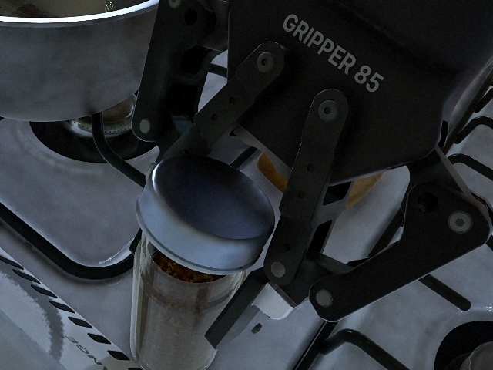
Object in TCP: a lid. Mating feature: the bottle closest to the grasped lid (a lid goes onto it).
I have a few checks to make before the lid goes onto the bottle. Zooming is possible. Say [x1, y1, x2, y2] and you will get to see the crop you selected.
[80, 120, 300, 340]
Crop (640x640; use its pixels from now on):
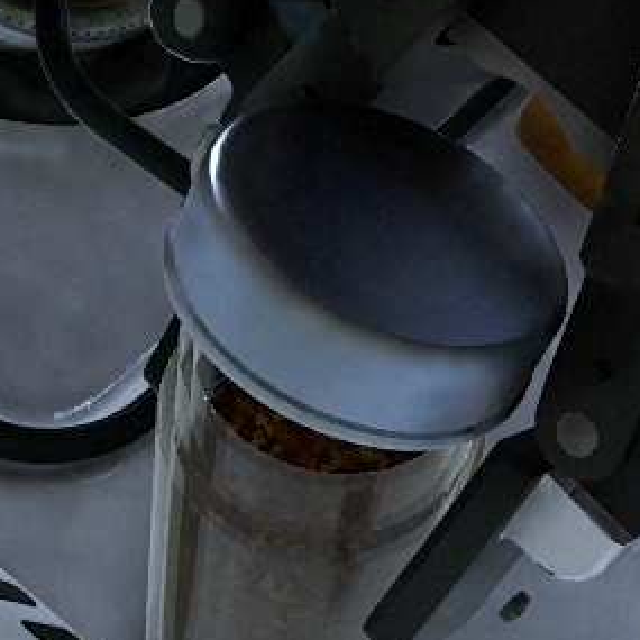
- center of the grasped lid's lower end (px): (352, 302)
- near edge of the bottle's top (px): (308, 484)
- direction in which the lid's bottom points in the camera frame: [-0.41, 0.75, 0.52]
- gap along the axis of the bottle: 9.5 mm
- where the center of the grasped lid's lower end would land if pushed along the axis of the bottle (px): (342, 346)

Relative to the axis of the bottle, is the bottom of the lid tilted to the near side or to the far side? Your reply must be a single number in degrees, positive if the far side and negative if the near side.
-16

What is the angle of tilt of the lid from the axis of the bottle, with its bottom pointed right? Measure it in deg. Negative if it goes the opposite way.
-12
